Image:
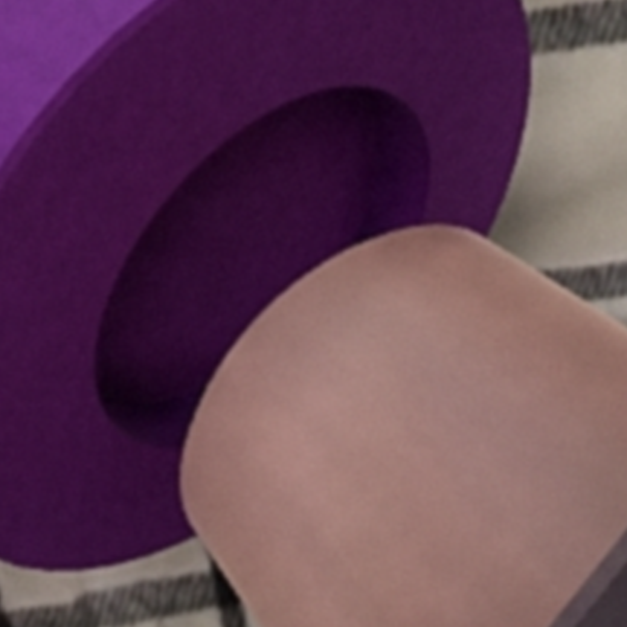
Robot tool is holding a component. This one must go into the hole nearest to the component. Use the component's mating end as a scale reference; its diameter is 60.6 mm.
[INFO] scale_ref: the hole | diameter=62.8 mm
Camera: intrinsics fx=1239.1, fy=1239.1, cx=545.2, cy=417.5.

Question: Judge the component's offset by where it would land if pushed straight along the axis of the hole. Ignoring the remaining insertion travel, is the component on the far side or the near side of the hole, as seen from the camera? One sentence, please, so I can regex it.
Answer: It is on the far side.

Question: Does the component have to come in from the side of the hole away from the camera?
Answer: Yes

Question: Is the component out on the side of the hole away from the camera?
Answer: Yes

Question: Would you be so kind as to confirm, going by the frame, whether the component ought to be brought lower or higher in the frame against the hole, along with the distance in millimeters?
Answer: Higher, 5.8 mm

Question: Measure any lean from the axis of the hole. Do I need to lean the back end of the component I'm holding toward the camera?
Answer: No.

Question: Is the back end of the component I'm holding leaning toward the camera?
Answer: Yes.

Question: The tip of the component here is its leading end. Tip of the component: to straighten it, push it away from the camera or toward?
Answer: Toward
